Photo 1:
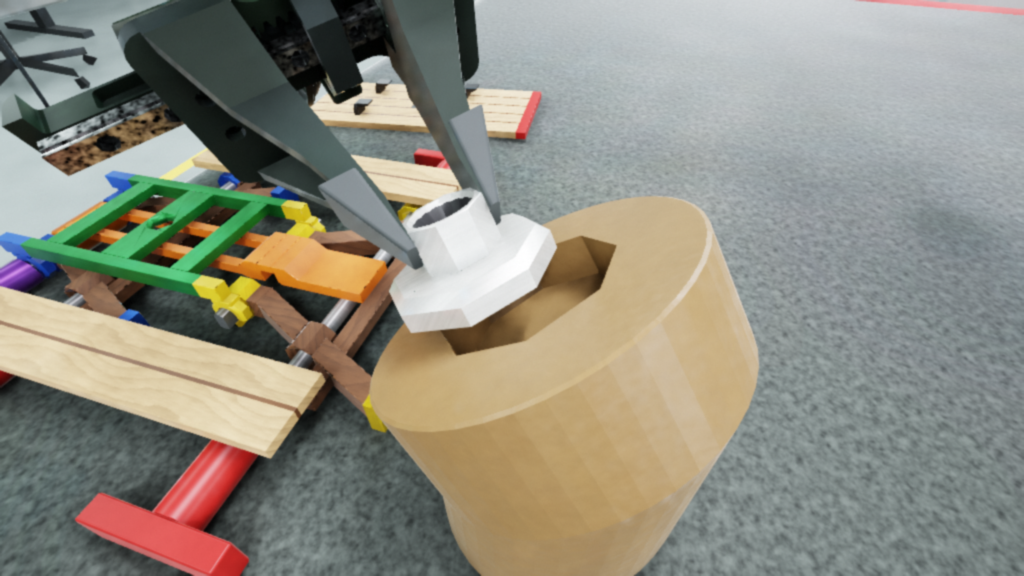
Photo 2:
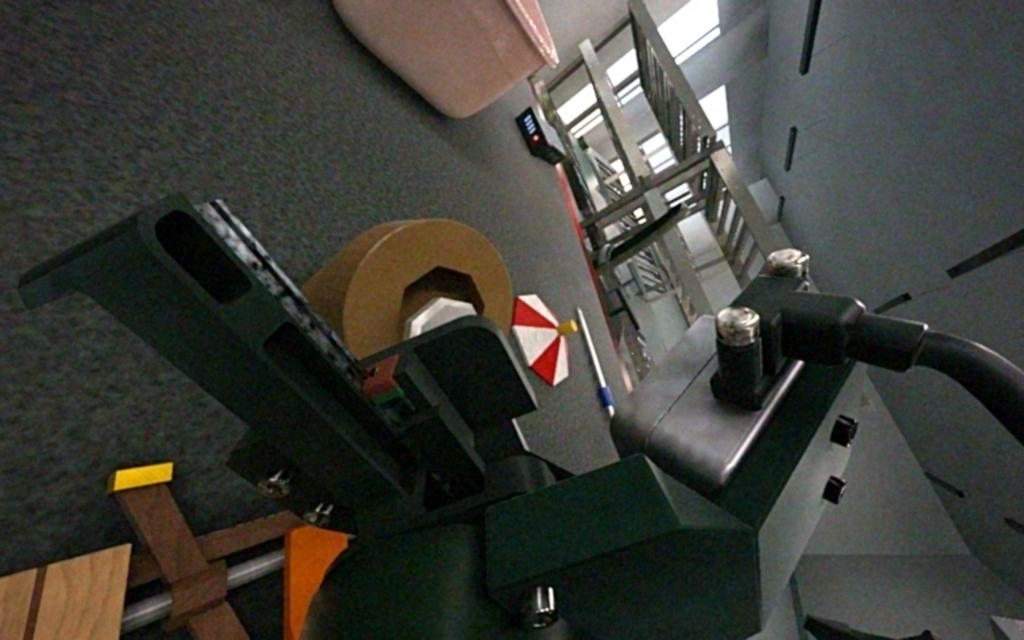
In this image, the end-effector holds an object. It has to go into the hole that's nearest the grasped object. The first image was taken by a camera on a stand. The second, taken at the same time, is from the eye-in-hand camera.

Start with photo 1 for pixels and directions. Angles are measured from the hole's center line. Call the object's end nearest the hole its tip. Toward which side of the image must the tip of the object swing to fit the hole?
Right
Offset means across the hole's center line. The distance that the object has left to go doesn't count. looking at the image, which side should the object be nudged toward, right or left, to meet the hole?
right
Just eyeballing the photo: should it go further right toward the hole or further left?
It should go further right.
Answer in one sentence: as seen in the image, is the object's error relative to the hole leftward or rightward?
Its error is leftward.
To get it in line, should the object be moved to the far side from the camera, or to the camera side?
To the camera side, 9.5 mm.
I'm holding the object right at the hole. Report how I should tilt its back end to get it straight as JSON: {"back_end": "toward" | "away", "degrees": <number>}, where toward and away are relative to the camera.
{"back_end": "away", "degrees": 7}
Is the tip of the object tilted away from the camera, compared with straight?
Yes
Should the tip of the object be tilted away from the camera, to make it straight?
No
